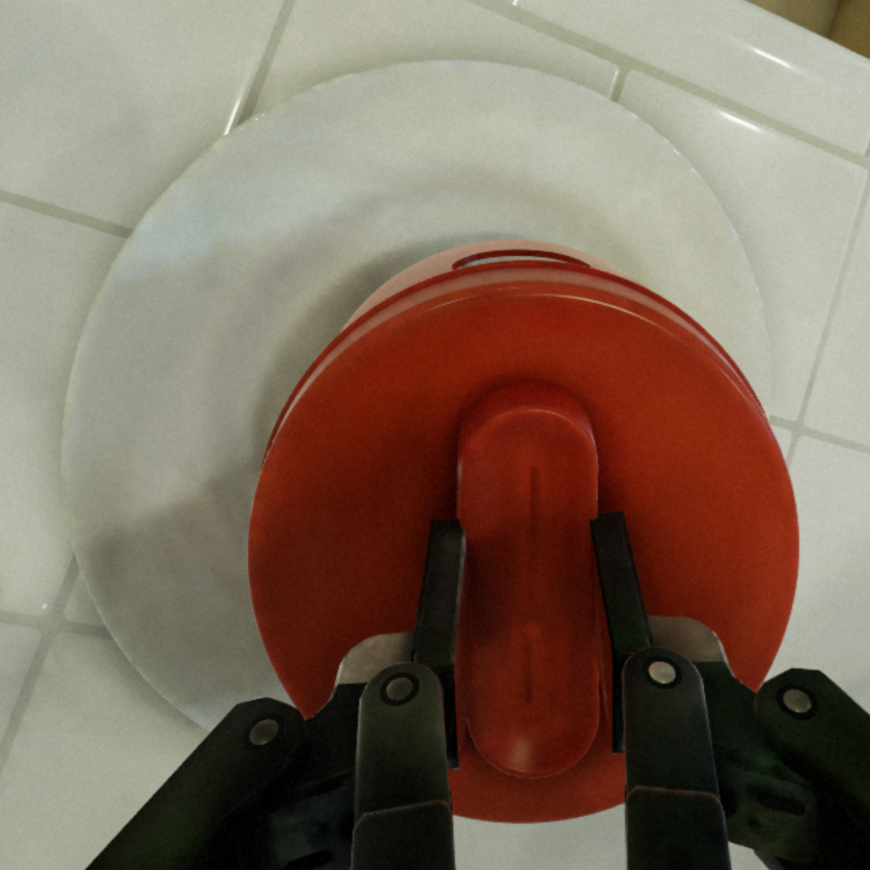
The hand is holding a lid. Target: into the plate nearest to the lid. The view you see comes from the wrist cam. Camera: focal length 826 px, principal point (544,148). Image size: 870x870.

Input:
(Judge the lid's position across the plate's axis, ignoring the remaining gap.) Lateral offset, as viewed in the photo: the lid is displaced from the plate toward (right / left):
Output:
Right
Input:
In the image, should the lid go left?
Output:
Yes
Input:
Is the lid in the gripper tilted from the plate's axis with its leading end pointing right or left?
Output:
Right
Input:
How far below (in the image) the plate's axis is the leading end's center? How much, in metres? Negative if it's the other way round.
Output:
0.0068
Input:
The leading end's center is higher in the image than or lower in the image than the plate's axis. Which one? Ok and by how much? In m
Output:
Lower, 0.0068 m
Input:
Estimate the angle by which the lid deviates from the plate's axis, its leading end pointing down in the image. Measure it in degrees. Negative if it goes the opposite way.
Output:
-3
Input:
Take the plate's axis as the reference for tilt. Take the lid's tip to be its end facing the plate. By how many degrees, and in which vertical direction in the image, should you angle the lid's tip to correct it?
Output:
3° down
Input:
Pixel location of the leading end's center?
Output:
(515,446)
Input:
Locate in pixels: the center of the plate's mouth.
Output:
(471,410)
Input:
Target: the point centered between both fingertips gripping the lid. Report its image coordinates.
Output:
(530,555)
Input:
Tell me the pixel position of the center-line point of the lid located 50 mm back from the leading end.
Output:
(523,534)
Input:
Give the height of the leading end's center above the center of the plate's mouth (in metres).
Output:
0.0145 m
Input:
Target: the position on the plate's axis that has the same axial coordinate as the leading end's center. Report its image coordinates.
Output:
(482,426)
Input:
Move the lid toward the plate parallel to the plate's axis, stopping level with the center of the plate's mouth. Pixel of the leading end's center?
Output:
(502,430)
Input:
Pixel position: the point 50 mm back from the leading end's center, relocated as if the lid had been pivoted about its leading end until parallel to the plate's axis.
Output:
(576,520)
